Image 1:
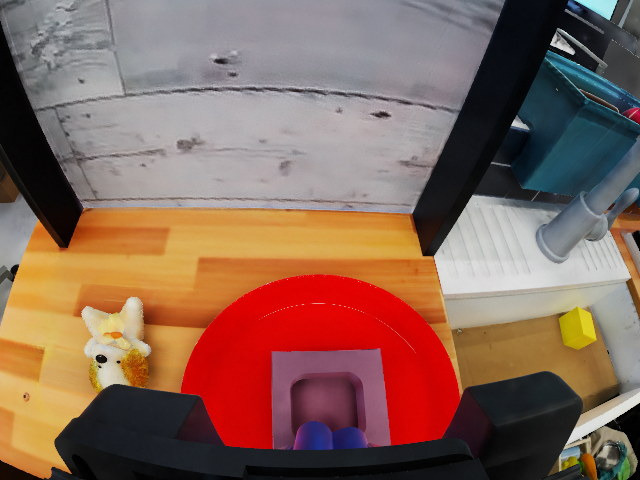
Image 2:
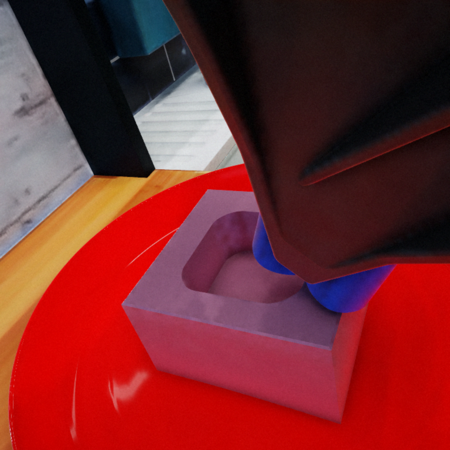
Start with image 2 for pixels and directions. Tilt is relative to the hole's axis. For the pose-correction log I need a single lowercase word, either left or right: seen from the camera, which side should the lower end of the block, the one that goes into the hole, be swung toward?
right
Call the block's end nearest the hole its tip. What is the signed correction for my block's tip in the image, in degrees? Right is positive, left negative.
17°
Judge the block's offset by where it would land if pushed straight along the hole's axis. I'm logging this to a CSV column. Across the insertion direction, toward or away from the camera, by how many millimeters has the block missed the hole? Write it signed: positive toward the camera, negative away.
13.4
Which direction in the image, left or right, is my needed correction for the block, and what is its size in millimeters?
Left, 22.3 mm
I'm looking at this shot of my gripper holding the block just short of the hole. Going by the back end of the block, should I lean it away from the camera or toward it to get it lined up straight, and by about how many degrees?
Away from the camera, 17°
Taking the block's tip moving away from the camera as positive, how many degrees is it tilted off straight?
17°
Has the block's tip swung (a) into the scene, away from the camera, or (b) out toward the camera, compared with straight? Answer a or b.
a
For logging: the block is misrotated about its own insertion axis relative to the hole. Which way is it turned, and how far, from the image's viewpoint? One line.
clockwise 13 degrees
